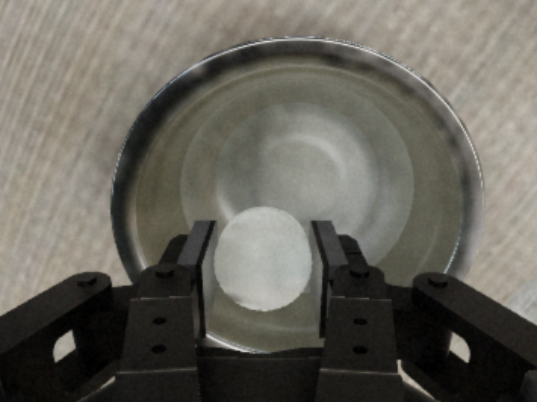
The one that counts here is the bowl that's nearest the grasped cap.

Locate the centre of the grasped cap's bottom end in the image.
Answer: [263, 252]
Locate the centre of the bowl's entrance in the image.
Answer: [299, 235]
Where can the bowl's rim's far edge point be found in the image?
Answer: [294, 361]
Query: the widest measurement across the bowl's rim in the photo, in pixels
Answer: 339 px
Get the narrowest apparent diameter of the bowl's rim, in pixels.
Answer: 301 px
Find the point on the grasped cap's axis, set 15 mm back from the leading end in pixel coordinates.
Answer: [262, 264]
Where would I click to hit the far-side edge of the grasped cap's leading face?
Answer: [263, 296]
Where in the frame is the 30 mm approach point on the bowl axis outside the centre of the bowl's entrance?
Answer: [301, 284]
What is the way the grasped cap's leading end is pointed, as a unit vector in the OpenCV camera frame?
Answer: [0.02, -0.11, 0.99]
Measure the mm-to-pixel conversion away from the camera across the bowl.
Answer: 2.5
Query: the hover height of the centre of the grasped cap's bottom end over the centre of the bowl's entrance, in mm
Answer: 10.4 mm
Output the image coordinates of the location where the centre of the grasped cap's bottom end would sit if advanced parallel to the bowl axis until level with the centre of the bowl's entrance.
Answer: [264, 237]
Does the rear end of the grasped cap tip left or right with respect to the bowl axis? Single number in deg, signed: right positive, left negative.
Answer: 1
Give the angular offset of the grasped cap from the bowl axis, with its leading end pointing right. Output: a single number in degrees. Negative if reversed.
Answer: -1
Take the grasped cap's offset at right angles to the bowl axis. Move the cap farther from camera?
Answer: No
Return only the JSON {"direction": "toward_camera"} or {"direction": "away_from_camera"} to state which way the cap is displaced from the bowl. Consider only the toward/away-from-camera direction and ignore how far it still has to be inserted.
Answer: {"direction": "away_from_camera"}
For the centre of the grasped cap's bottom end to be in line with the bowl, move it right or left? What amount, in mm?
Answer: Right, 12.1 mm
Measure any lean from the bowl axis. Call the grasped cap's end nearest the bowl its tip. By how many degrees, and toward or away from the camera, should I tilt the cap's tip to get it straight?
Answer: 18 degrees, toward the camera.
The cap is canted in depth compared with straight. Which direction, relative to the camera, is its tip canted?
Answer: Away from the camera
